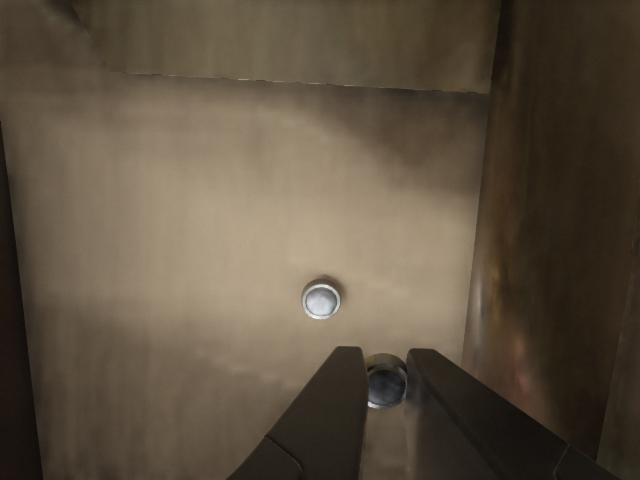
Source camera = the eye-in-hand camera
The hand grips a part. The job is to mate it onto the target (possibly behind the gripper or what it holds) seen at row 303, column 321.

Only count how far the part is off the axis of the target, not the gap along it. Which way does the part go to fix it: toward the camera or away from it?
Away from the camera, 4.0 mm.
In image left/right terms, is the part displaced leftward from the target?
No
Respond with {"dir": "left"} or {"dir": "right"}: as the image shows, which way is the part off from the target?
{"dir": "right"}
